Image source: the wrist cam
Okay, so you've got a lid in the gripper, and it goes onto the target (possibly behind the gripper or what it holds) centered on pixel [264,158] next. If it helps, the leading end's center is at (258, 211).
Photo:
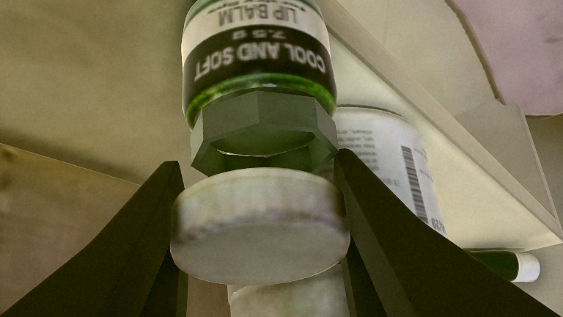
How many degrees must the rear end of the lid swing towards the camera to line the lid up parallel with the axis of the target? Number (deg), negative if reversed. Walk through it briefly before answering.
If it were straight, the lid would be seen about 70° from end-on
It's seen about 63° from end-on
Its rear end leans 70 - 63 = 7° nearer to the camera, so its leading end points further from the camera
=> -7
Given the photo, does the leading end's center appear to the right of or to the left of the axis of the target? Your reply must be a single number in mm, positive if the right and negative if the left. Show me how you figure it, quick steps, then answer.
Leading end at (258, 211), target at (264, 158)
Gap along the axis ≈ 8.1 mm
Pushed straight on, it lands at (255, 171)
Its miss has a component of 9.8 px to the left
Scale that way ≈ 5.29 px/mm
Offset = 9.8 / 5.29 = 1.9 mm
=> -1.9
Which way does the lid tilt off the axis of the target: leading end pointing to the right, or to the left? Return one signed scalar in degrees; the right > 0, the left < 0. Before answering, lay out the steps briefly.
Leading end at (258, 211)
10 mm back along its center line: (261, 261)
If it were straight, that would be at (262, 263)
The difference has a component of 0.9 px to the left
At about 5.6 px/mm, that's 0.9 / 5.6 = 0.2 mm
Its rear end leans asin(0.2 / 10) = 1° that way, so its leading end points to the right
=> 1
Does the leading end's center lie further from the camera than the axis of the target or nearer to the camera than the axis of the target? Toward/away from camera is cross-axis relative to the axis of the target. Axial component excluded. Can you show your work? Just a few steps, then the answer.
Leading end at (258, 211), target at (264, 158)
Gap along the axis ≈ 8.1 mm
Pushed straight on, it lands at (255, 171)
Its miss has a component of 12.5 px further from the camera
Scale that way ≈ 2.2 px/mm
Offset = 12.5 / 2.2 = 5.7 mm
=> Further
